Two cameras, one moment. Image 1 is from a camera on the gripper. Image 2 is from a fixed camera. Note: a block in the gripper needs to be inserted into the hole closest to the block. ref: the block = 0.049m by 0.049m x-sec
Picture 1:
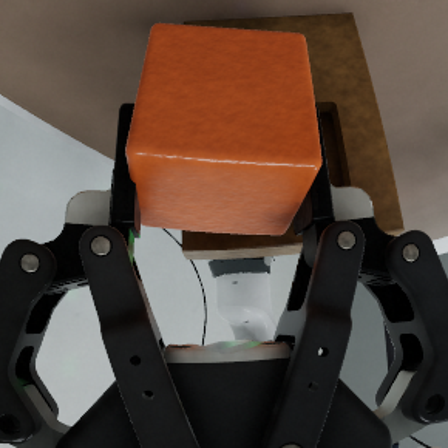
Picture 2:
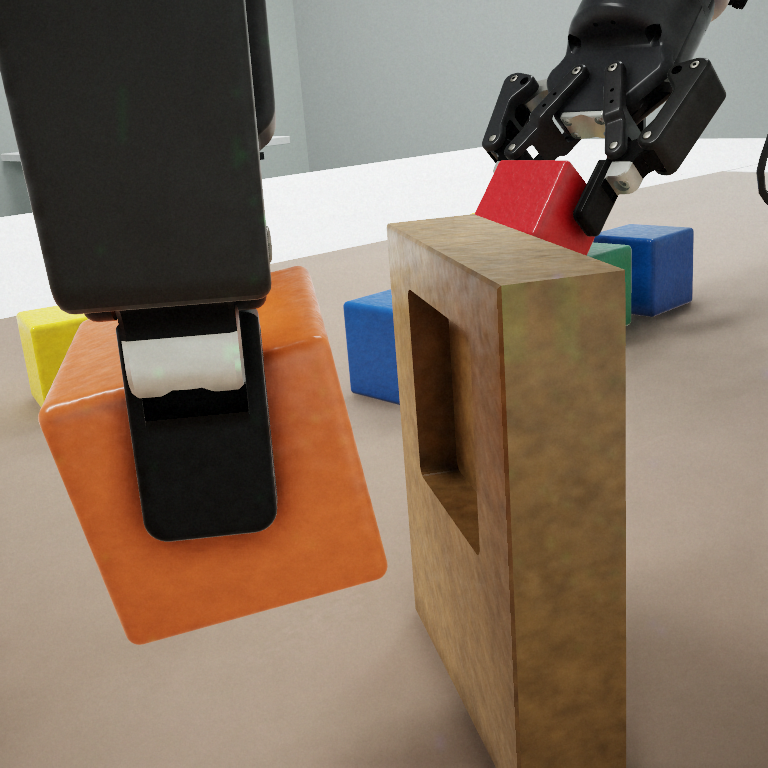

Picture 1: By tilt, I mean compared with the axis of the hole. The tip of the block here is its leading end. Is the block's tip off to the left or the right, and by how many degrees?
The left, 3.5°

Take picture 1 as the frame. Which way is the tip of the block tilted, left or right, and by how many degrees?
Left, 3.5 degrees

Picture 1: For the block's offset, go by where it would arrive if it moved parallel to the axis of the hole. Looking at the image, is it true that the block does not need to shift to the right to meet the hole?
No

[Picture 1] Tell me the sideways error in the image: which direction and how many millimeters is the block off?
Left, 27.0 mm

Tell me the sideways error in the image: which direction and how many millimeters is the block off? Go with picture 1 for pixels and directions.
Left, 27.0 mm

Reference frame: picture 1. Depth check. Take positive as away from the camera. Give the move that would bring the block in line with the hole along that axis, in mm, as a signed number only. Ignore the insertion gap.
+21.2

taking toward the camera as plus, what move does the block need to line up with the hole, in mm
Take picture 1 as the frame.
-21.2 mm

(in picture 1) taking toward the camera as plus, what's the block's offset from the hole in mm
+21.2 mm

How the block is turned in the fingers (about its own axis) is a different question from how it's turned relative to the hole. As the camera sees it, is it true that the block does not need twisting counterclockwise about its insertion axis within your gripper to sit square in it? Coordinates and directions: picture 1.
No

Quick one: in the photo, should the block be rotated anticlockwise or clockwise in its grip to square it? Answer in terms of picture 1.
It should be rotated anticlockwise in its grip.

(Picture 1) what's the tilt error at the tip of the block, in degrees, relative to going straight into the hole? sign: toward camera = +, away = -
+9.9°

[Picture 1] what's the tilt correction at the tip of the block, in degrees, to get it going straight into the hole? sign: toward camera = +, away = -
-9.9°

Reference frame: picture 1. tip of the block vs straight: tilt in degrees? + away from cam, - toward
-9.9°

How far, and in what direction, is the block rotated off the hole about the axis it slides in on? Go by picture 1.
4.5 degrees clockwise

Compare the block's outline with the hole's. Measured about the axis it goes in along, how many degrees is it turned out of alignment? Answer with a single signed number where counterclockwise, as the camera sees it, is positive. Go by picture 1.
-4.5 degrees
